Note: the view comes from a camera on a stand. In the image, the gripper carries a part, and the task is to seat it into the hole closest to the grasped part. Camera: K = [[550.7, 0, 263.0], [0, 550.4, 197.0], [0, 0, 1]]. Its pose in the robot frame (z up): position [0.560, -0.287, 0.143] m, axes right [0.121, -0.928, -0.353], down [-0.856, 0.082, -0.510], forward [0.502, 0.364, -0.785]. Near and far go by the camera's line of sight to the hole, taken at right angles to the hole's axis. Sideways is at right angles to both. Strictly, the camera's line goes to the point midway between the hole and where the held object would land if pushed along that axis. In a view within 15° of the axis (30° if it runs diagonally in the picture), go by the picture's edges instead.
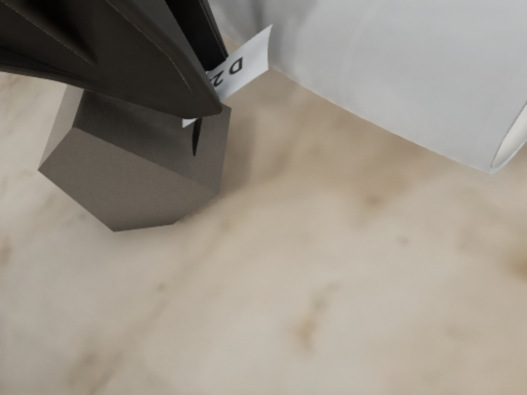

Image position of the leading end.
(183, 105)

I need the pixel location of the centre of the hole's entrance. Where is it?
(196, 130)

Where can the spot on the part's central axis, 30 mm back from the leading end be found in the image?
(249, 58)

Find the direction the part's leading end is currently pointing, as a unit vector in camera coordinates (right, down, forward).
[-0.70, 0.33, 0.64]

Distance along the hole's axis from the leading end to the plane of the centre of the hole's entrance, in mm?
2.5 mm

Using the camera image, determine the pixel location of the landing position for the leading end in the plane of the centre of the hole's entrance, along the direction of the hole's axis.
(179, 109)

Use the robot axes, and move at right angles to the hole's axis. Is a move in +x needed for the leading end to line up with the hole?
no

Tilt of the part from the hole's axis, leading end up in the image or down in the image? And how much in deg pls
up, 5 deg

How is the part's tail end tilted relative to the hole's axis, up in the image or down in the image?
down

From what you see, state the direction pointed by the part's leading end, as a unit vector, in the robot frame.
[-0.05, 0.91, -0.42]

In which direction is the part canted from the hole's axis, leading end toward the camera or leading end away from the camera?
toward

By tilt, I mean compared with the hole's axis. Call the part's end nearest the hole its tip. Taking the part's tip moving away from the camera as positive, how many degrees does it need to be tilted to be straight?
4°

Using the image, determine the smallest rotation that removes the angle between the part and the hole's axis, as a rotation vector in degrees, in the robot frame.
[-7, -1, -1]

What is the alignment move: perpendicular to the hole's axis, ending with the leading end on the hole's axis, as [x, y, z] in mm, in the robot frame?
[-4.4, -3.8, -6.0]

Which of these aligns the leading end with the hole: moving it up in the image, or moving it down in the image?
down

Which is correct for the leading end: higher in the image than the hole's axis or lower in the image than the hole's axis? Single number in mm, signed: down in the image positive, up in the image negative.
-8.3
